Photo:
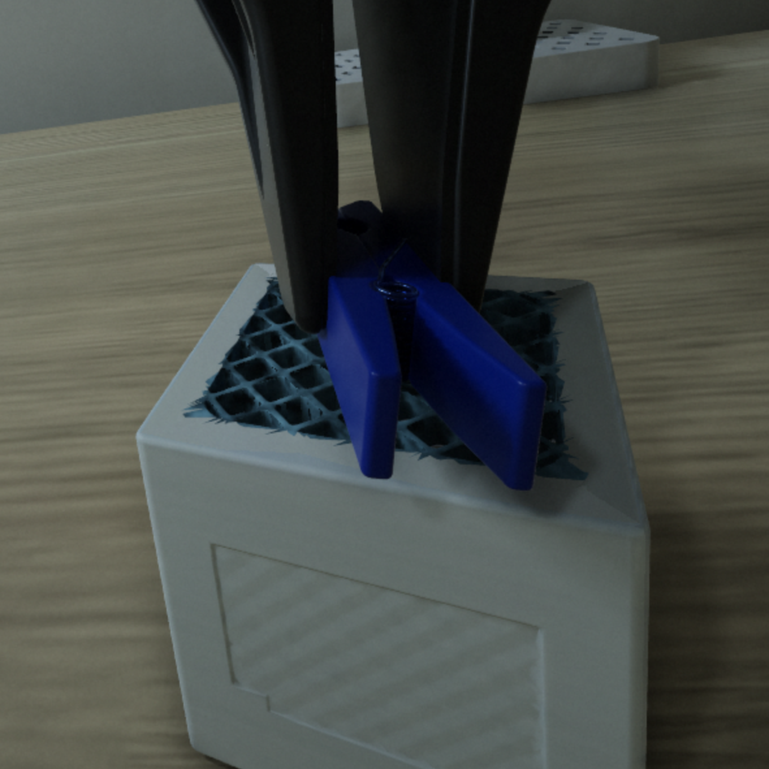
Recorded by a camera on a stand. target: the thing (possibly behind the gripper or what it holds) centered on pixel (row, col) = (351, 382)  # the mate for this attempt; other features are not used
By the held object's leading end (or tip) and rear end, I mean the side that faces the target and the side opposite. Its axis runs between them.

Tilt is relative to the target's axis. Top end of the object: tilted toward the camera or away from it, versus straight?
Away

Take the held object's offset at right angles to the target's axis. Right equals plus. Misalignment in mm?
-1.4 mm

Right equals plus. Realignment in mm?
1.4 mm

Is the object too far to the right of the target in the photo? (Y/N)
N

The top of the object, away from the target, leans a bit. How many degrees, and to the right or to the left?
9° to the right

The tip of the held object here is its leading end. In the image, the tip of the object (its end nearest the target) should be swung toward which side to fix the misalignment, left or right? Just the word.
right

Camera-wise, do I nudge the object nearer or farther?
farther

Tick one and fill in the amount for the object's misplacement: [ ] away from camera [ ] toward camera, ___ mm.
Toward camera, 4.7 mm
